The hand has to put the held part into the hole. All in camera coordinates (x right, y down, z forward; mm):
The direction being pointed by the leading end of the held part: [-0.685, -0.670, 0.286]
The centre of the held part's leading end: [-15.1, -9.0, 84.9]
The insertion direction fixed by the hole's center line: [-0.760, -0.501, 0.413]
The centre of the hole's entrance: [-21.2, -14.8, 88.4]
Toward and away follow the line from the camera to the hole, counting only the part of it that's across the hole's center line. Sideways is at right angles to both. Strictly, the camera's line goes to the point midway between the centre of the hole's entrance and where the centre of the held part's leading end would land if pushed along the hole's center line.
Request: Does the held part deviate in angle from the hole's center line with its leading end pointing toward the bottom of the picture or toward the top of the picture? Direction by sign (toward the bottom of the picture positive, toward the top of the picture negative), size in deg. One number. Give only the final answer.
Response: -10.5
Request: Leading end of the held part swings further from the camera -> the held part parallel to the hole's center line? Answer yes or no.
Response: yes
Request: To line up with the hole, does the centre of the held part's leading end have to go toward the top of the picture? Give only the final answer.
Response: yes
